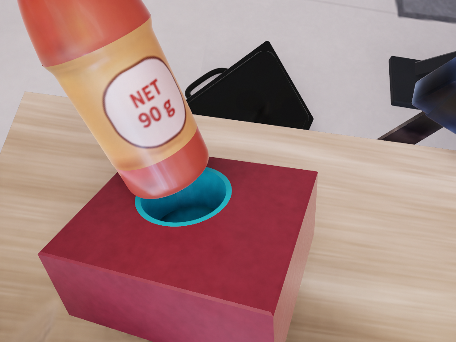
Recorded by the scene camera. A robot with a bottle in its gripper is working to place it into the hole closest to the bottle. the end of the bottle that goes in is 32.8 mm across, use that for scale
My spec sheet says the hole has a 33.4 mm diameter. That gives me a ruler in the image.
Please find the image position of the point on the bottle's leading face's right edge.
(209, 158)

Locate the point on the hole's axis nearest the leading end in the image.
(179, 173)

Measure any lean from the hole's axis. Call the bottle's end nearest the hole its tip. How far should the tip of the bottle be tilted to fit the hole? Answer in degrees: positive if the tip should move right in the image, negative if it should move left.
-15.0°

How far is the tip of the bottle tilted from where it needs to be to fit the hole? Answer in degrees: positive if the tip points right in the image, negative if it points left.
+15.0°

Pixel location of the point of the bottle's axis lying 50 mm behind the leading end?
(103, 48)

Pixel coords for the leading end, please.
(172, 174)

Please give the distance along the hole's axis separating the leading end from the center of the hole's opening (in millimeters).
10 mm

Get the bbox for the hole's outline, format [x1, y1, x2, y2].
[140, 168, 226, 222]

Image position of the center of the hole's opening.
(183, 193)

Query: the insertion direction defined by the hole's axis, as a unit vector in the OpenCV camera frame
[0.08, 0.81, 0.58]

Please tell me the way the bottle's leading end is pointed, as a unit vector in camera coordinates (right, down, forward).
[0.35, 0.77, 0.53]

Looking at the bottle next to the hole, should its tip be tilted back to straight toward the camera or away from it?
Its tip should be tilted back away from the camera.

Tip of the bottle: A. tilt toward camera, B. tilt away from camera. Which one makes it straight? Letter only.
B

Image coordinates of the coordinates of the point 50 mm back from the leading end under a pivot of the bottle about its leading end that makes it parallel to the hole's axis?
(144, 39)

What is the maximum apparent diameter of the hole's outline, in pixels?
87 px

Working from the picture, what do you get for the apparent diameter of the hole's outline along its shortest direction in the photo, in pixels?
52 px
